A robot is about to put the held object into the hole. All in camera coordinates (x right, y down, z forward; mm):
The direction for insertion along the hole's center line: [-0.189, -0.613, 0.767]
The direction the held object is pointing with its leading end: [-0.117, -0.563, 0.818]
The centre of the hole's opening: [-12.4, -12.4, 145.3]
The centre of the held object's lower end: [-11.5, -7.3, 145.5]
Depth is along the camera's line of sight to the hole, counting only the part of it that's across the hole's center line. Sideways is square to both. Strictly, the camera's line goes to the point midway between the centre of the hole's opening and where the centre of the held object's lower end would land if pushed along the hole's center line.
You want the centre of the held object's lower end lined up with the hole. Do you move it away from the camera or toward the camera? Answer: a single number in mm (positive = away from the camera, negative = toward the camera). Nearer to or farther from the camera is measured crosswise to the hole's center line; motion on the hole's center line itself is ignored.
-4.1
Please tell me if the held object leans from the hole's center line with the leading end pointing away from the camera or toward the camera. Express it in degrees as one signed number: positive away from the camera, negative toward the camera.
4.6
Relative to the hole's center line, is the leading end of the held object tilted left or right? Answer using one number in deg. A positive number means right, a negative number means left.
3.6
